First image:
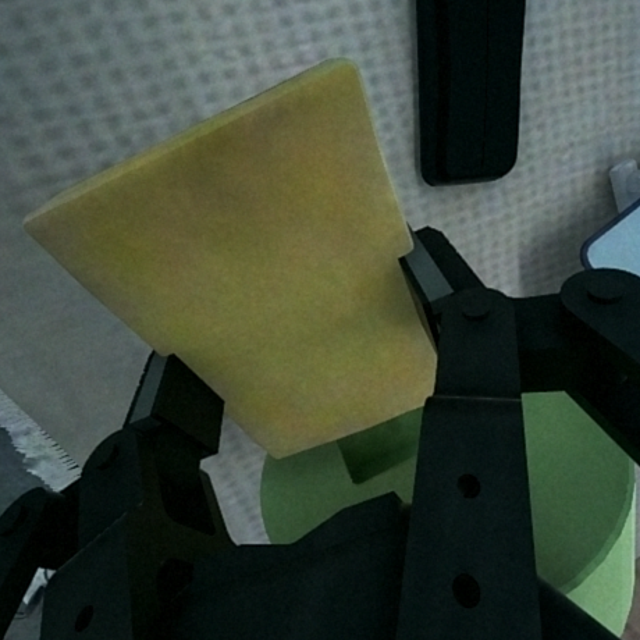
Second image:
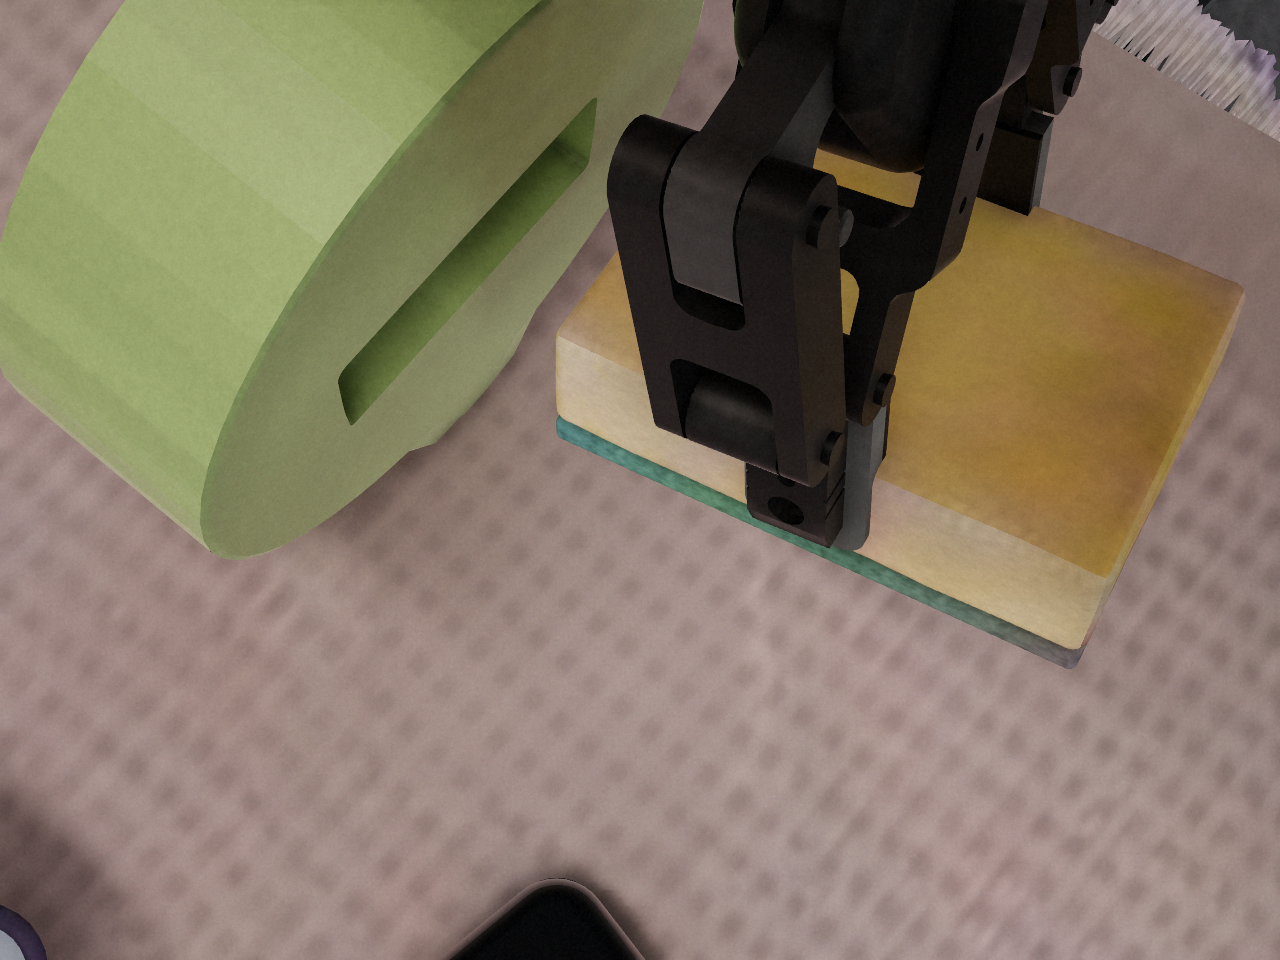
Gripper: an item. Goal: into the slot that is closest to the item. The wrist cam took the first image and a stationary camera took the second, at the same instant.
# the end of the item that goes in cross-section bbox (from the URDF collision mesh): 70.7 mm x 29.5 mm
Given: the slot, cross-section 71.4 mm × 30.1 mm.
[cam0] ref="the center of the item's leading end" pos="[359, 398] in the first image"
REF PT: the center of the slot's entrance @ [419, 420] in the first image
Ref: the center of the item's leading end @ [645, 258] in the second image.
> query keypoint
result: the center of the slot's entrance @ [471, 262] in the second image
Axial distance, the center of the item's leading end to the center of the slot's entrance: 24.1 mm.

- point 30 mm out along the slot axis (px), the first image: [402, 361]
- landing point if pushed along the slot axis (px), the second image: [545, 179]
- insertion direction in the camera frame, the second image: [-0.78, -0.62, 0.10]
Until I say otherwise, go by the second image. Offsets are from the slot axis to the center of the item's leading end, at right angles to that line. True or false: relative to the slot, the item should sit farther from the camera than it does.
False
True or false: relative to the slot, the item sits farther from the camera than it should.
True
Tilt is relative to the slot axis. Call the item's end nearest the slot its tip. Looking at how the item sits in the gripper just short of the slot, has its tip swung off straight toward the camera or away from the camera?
Its tip has swung 9.9° away from the camera.
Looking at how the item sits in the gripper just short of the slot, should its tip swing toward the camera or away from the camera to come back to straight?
Its tip should swing 9.9° toward the camera.
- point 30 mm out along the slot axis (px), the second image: [598, 362]
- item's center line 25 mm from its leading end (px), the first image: [333, 357]
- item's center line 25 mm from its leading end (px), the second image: [766, 308]
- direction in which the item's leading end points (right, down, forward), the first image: [0.36, 0.72, 0.59]
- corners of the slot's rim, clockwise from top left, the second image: [598, 90], [589, 163], [349, 428], [335, 377]
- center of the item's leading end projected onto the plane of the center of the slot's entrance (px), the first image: [375, 445]
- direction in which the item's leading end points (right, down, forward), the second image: [-0.87, -0.40, 0.28]
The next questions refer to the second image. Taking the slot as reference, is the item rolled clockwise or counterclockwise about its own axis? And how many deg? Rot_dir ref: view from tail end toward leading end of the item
14.7° clockwise
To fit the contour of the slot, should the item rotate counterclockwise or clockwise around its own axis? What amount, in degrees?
14.7° counterclockwise
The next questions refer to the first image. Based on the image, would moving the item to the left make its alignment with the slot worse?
Yes
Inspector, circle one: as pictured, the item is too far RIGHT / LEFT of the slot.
Left
